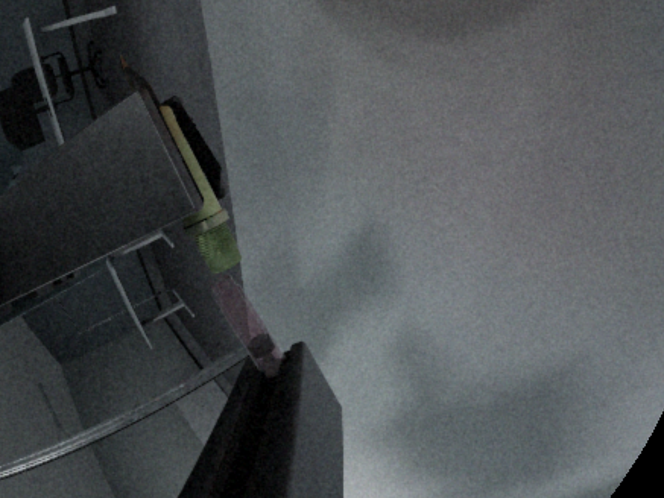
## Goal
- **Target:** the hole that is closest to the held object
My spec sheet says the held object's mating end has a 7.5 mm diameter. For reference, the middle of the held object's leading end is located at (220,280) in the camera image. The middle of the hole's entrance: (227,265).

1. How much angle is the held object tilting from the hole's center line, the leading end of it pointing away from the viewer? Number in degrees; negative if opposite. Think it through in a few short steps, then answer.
Leading end at (220,280)
20 mm back along its center line: (258,342)
If it were straight, that would be at (254,346)
The difference has a component of 1.7 px away from the viewer
At about 1.6 px/mm, that's 1.7 / 1.6 = 1.1 mm
Its tail end leans asin(1.1 / 20) = 3° that way, so its leading end points toward the viewer
So: -3
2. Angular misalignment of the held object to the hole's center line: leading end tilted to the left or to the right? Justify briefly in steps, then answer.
Leading end at (220,280)
20 mm back along its center line: (258,342)
If it were straight, that would be at (254,346)
The difference has a component of 6.0 px to the right
At about 3.88 px/mm, that's 6.0 / 3.88 = 1.5 mm
Its tail end leans asin(1.5 / 20) = 4° that way, so its leading end points to the left
So: left
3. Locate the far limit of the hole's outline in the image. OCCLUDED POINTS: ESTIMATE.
(225,263)
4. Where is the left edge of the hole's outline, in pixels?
(213,272)
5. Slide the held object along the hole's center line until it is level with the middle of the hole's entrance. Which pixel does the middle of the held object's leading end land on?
(215,271)
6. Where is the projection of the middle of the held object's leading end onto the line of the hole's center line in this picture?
(231,275)
